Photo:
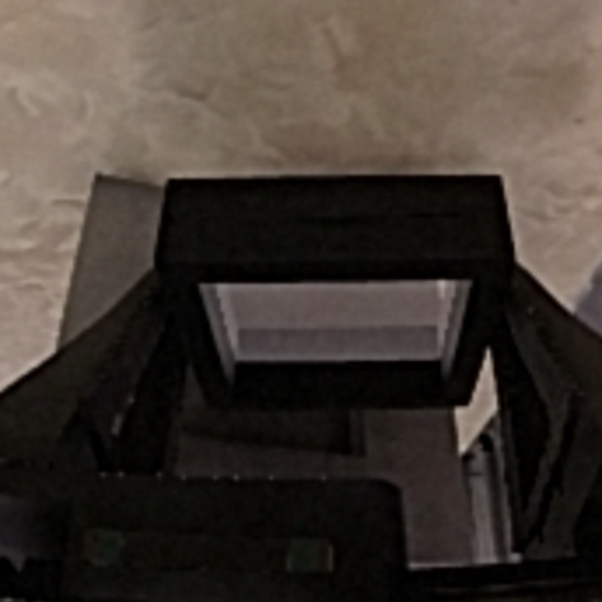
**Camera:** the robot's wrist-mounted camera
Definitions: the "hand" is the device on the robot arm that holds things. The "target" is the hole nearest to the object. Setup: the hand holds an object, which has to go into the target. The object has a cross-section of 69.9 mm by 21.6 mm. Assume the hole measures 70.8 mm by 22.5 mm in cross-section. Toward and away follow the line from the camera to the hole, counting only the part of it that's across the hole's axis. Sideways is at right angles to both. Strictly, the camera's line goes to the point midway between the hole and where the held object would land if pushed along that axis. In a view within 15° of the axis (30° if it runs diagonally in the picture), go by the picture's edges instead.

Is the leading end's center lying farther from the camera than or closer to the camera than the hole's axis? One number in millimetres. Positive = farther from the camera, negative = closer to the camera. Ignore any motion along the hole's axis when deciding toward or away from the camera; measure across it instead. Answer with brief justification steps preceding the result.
Leading end at [338, 375], hole at [247, 408]
Gap along the axis ≈ 20.9 mm
Pushed straight in, it lands at [315, 409]
Its miss has a component of 34.0 px farther from the camera
Scale that way ≈ 2.96 px/mm
Offset = 34.0 / 2.96 = 11.5 mm
So: 11.5
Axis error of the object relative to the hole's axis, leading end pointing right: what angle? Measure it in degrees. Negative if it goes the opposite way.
16
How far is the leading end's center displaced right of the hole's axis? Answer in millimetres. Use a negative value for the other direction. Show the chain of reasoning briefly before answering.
Leading end at [338, 375], hole at [247, 408]
Gap along the axis ≈ 20.9 mm
Pushed straight in, it lands at [315, 409]
Its miss has a component of 58.0 px right
Scale that way ≈ 3.48 px/mm
Offset = 58.0 / 3.48 = 16.7 mm
So: 16.7
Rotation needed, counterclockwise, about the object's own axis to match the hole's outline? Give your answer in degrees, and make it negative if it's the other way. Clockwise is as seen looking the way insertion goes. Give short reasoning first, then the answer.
Across its leading end, its midline runs from [210, 376] to [466, 372]
Matched to the hole, that would run from [210, 377] to [466, 371]
So it's rolled about 1° clockwise
So: 1
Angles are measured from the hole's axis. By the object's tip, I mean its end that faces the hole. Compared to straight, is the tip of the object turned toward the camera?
No
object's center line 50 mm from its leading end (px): [335, 272]
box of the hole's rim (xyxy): [119, 353, 366, 457]
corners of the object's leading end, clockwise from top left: [213, 341], [462, 338], [470, 408], [207, 412]
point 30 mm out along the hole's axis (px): [275, 356]
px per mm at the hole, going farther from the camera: 3.0
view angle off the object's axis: 26°
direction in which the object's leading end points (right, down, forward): [-0.02, 0.61, 0.79]
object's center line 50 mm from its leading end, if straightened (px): [411, 268]
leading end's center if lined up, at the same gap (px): [266, 373]
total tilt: 20°
